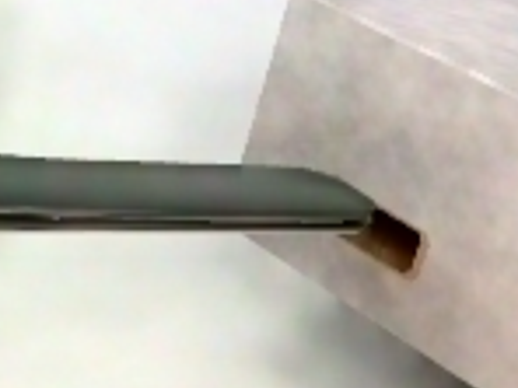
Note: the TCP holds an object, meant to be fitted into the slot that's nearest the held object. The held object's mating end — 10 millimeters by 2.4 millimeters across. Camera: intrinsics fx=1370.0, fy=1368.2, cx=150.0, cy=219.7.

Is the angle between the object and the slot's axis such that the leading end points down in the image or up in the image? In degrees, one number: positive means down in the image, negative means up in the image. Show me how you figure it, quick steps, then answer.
Leading end at [352, 199]
20 mm back along its center line: [144, 192]
If it were straight, that would be at [182, 228]
The difference has a component of 44.3 px up in the image
At about 13.42 px/mm, that's 44.3 / 13.42 = 3.3 mm
Its rear end leans asin(3.3 / 20) = 9° that way, so its leading end points down in the image
Final answer: 9
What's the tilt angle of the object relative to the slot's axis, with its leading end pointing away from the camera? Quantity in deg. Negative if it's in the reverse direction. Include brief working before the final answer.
If it were straight, the object would be seen about 38° from end-on
It's seen about 51° from end-on
Its rear end leans 51 - 38 = 13° away from the camera, so its leading end points towards the camera
Final answer: -13
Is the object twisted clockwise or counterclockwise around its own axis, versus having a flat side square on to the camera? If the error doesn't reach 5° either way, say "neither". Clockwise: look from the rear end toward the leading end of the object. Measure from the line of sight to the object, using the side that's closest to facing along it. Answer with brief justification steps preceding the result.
Across its leading end, its midline runs from [348, 211] to [355, 188]
Square to the camera, that would run from [351, 212] to [352, 187]
So it's rolled about 21° clockwise
Final answer: Clockwise
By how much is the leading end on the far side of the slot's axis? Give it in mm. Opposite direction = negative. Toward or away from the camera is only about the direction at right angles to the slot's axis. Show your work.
Leading end at [352, 199], slot at [363, 223]
Gap along the axis ≈ 3.0 mm
Pushed straight in, it lands at [374, 196]
Its miss has a component of 16.3 px towards the camera
Scale that way ≈ 9.39 px/mm
Offset = 16.3 / 9.39 = 1.7 mm
Final answer: -1.7
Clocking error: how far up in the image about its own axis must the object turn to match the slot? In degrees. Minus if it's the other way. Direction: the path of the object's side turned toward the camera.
-4
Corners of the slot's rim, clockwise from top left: [320, 173], [423, 234], [408, 277], [306, 214]
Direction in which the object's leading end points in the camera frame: [0.86, 0.02, 0.51]
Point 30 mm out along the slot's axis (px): [101, 274]
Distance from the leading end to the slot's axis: 2.8 mm
